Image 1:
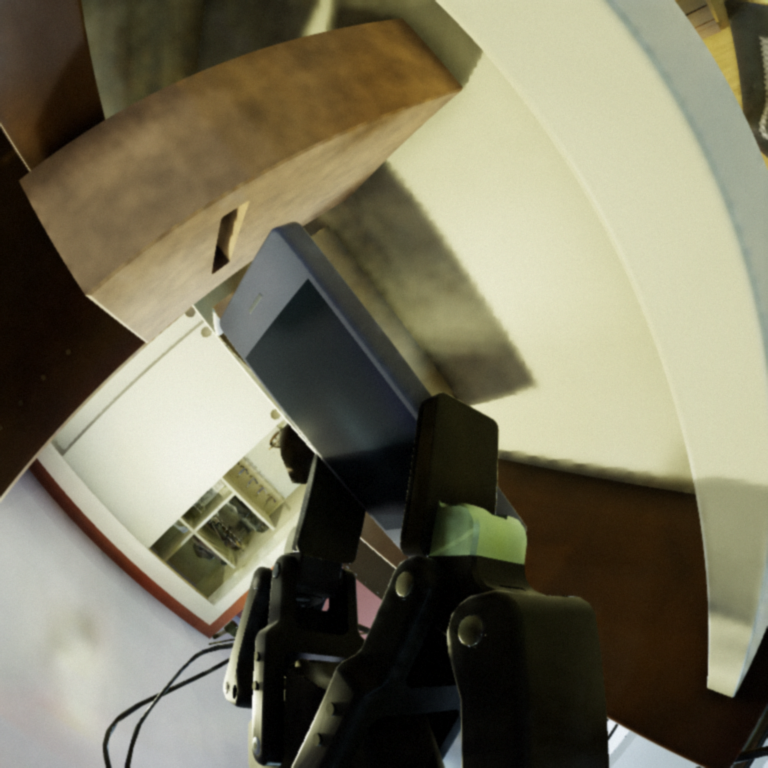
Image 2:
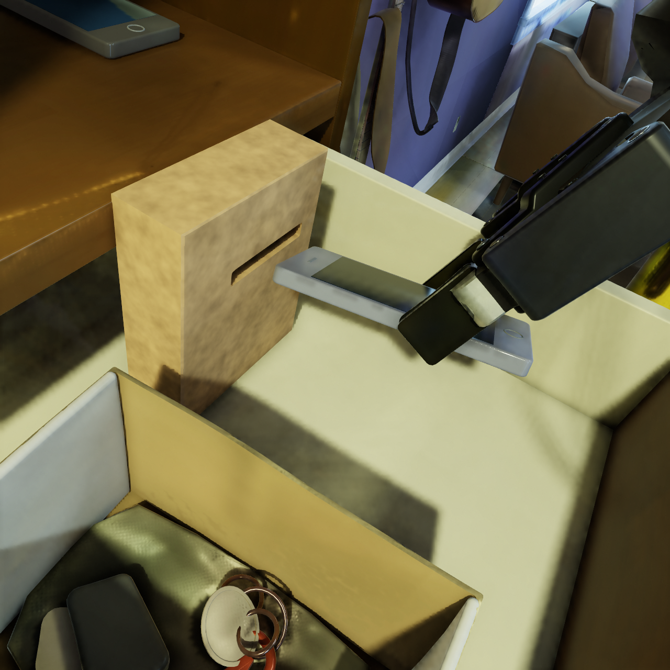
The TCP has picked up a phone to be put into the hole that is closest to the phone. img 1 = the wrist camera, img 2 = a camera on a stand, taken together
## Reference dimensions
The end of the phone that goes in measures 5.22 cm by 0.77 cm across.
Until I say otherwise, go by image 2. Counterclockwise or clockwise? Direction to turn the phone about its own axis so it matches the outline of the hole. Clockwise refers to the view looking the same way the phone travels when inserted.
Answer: Counterclockwise
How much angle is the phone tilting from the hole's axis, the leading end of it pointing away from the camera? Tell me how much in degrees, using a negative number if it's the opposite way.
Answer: -5
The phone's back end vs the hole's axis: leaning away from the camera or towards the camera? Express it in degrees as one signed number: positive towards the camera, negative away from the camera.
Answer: -5
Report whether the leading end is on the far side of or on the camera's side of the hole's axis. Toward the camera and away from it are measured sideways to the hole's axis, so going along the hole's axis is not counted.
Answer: Far side
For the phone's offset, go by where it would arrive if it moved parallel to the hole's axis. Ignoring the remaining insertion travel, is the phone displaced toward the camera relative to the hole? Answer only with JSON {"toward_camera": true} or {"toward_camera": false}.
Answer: {"toward_camera": false}
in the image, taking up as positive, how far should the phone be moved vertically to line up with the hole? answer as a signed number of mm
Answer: -2.2 mm
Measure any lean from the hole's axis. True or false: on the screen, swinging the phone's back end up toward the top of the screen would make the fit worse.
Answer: True
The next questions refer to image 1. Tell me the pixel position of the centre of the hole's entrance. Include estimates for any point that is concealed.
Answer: [226, 244]
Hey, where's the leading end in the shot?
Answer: [248, 275]
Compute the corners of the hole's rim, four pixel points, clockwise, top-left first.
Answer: [221, 217], [250, 199], [229, 261], [211, 275]
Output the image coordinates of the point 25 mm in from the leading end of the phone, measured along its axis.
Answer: [298, 342]
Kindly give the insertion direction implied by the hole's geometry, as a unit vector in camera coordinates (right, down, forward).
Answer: [-0.58, -0.76, -0.30]
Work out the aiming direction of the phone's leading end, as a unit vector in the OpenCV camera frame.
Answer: [-0.60, -0.79, -0.13]
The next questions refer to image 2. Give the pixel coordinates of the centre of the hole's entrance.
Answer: [268, 252]
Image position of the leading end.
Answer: [293, 261]
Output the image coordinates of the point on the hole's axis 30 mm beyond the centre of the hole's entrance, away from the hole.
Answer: [322, 283]
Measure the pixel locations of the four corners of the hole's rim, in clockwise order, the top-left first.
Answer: [231, 272], [302, 221], [299, 235], [230, 287]
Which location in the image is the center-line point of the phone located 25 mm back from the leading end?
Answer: [344, 280]
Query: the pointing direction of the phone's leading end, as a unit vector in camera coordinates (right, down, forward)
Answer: [-0.92, -0.36, 0.18]
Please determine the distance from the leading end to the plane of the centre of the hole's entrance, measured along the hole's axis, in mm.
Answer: 12.3
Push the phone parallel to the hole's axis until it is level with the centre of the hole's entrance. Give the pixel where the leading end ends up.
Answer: [271, 248]
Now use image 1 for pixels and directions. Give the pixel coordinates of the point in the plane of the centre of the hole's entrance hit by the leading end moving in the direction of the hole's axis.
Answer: [224, 243]
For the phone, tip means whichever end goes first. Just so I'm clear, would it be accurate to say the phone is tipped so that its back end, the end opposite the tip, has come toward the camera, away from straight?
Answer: Yes
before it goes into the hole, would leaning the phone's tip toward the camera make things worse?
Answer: no
